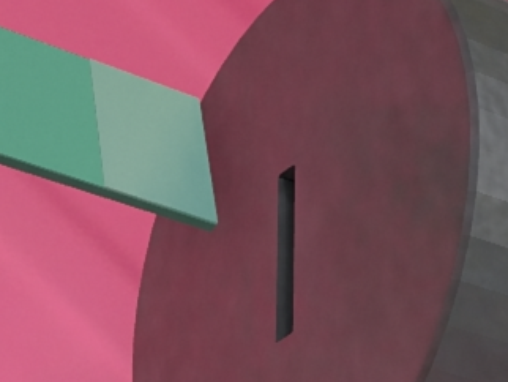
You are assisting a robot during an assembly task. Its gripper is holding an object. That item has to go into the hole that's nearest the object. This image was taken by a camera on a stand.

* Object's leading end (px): (204, 163)
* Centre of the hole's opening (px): (285, 252)
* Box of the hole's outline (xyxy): [275, 163, 295, 343]
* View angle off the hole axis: 62 deg
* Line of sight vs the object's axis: 64 deg
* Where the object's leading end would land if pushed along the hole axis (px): (273, 185)

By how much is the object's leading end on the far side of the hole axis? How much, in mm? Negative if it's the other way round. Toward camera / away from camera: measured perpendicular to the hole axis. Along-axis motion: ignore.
7

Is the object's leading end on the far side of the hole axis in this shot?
Yes

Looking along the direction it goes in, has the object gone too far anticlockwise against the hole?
Yes

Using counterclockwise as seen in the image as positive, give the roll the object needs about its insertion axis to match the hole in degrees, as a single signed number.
-16

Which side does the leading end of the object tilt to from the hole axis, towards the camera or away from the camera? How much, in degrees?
0 deg
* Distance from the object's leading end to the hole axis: 10 mm
